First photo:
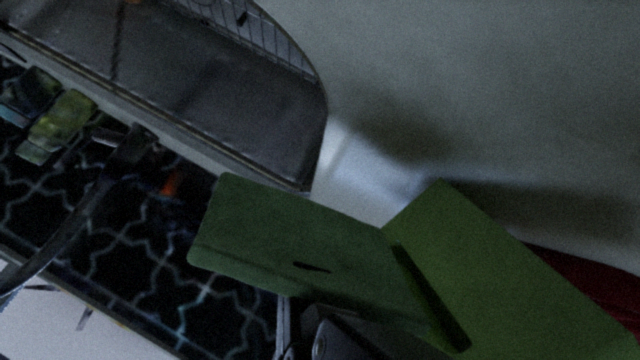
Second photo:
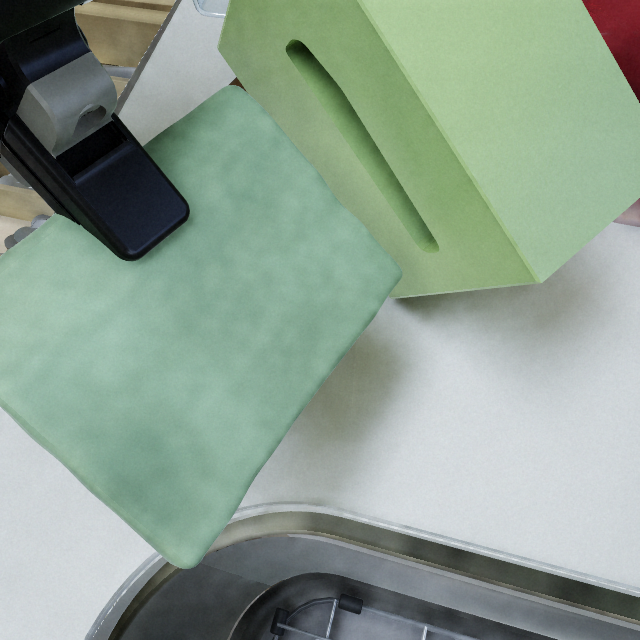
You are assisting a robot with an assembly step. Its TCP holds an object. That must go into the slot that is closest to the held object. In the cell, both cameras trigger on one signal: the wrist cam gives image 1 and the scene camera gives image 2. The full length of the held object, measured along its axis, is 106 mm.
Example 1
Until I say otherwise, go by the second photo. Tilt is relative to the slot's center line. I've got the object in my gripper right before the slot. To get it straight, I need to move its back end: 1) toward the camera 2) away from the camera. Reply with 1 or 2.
2
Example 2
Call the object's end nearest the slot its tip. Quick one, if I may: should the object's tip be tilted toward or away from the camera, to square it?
Toward
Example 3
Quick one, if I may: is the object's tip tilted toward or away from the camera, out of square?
Away
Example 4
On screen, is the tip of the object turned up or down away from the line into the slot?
up
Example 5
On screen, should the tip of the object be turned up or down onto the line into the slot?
down
